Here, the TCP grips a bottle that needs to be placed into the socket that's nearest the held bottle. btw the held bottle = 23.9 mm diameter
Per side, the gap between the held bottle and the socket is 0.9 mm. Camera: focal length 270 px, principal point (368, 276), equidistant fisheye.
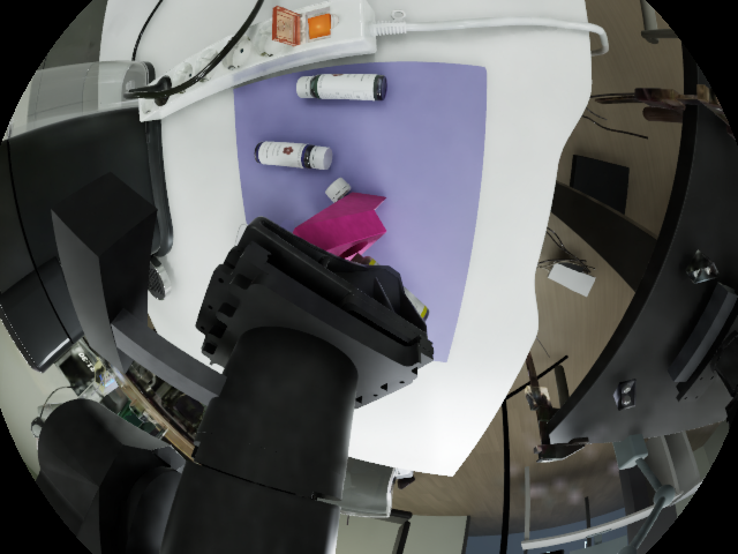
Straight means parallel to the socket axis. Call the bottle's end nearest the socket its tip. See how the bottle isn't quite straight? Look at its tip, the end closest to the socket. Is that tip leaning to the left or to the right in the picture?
Left
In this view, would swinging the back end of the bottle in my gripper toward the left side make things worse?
No
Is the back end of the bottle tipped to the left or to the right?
right
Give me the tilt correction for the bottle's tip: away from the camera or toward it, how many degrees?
Away from the camera, 13°
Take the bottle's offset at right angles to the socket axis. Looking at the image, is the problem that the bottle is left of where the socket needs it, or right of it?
It's left of it.
